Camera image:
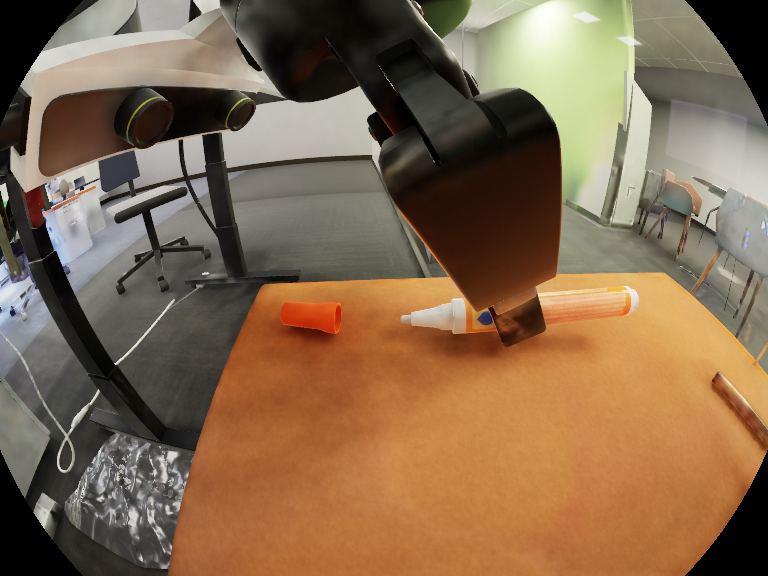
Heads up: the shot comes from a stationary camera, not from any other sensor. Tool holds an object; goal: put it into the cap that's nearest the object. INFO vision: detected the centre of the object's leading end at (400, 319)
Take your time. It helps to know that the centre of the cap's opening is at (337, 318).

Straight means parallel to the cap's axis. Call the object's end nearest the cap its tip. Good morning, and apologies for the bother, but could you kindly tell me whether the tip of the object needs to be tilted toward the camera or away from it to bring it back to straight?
Toward

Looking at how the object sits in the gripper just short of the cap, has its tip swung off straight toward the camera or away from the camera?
Its tip has swung 4° away from the camera.

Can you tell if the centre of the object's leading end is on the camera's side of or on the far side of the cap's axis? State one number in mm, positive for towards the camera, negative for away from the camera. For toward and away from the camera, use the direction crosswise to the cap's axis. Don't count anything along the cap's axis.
0

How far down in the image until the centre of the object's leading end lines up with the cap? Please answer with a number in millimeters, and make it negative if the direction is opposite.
2

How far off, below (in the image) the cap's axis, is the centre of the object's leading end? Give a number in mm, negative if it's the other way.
-2

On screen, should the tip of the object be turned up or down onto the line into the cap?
up
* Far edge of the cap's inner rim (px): (340, 318)
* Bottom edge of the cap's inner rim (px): (336, 331)
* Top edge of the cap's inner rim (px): (339, 304)
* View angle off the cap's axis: 76°
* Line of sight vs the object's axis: 85°
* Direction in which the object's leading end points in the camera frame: [-0.99, 0.06, 0.13]
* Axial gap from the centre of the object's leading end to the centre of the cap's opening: 30 mm
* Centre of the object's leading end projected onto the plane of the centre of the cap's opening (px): (338, 314)
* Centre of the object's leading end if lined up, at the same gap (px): (400, 323)
